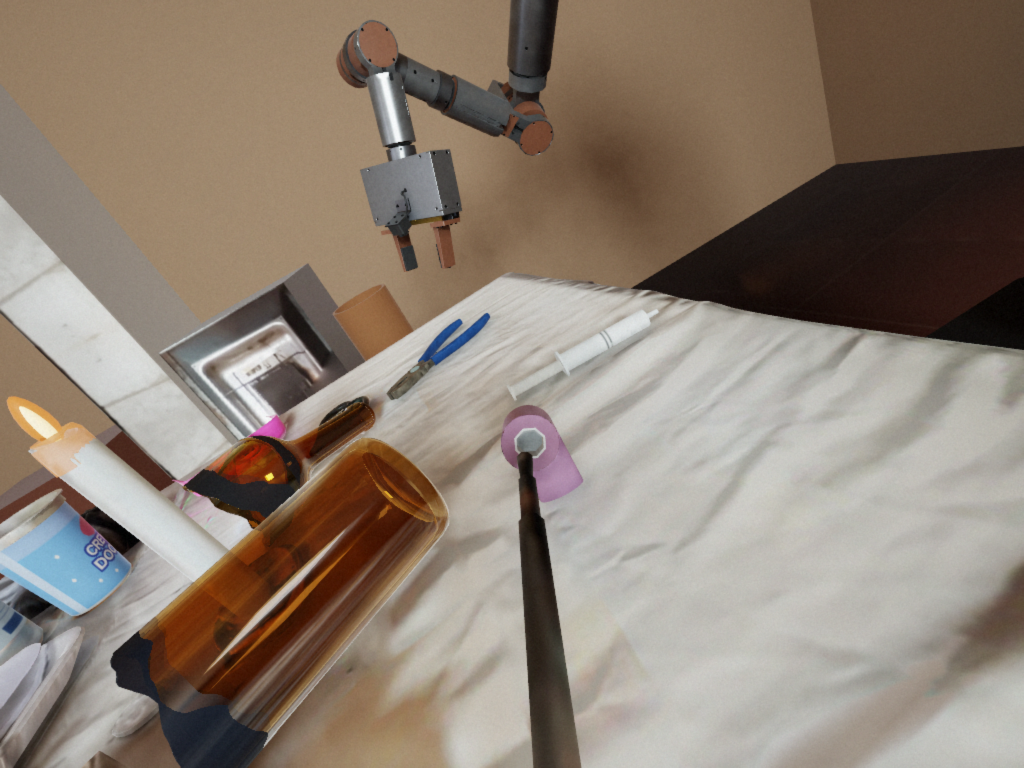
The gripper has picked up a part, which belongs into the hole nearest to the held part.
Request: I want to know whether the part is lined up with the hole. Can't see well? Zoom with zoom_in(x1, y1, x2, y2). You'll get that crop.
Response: zoom_in(470, 420, 570, 520)
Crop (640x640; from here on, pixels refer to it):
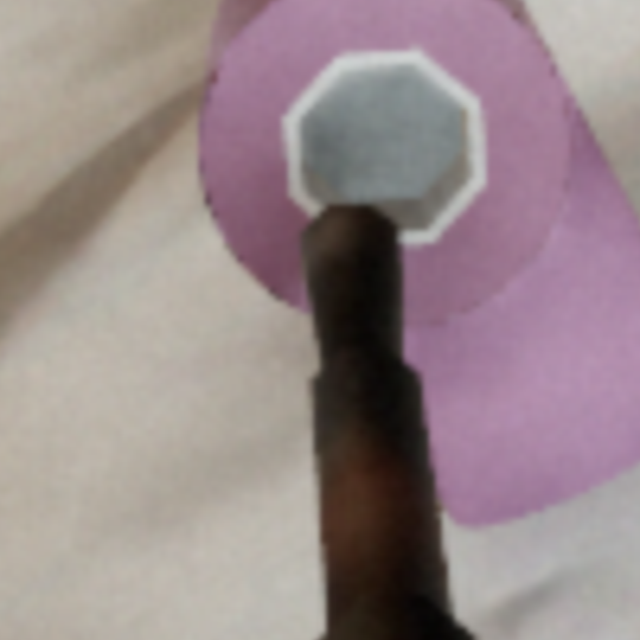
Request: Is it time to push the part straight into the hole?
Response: Not yet. Tilt the part's rear end 13° toward the top of the picture, pivoting on its leading end. Shift the part 3 mm to the right. Then slide it straight in.
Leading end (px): x=349, y=241
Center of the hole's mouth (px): x=385, y=149
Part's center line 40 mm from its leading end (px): x=386, y=591
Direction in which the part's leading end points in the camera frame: [-0.02, -0.31, 0.95]
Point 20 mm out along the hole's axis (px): x=395, y=215
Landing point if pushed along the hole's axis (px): x=341, y=155
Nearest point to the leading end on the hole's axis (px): x=399, y=235
